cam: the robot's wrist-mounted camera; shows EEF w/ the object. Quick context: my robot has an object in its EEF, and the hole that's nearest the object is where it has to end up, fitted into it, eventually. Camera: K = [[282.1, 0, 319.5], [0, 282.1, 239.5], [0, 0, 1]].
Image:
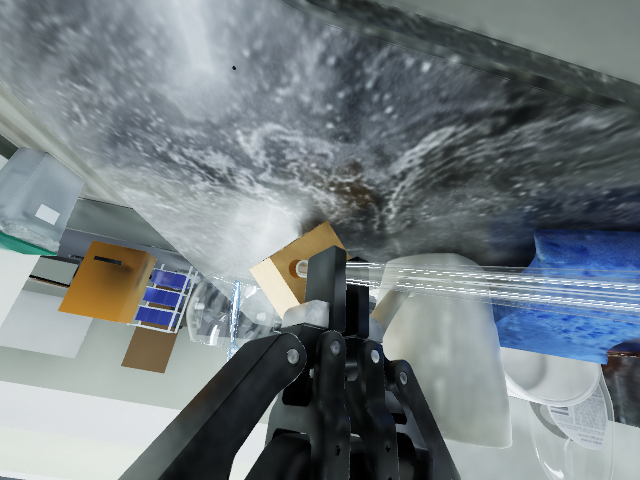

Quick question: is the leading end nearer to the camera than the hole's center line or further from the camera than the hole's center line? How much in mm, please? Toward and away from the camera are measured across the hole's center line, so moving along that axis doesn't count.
further, 2.4 mm

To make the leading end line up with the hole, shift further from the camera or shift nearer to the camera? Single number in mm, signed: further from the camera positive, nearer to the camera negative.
-2.4

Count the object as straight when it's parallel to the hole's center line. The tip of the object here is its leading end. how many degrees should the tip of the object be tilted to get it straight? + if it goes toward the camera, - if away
-2°

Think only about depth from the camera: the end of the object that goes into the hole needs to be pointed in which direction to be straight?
Away from the camera

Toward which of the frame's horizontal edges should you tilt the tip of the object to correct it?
Toward the bottom edge

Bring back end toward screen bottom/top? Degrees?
Toward screen top, 12°

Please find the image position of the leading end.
(303, 268)

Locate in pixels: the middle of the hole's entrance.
(297, 268)

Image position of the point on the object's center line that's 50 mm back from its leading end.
(362, 273)

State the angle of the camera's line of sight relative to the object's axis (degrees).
31°

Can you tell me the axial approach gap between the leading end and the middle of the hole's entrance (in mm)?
2.0 mm

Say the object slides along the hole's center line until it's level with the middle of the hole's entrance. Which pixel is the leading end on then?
(301, 269)

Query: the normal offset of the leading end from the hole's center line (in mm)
2.6 mm
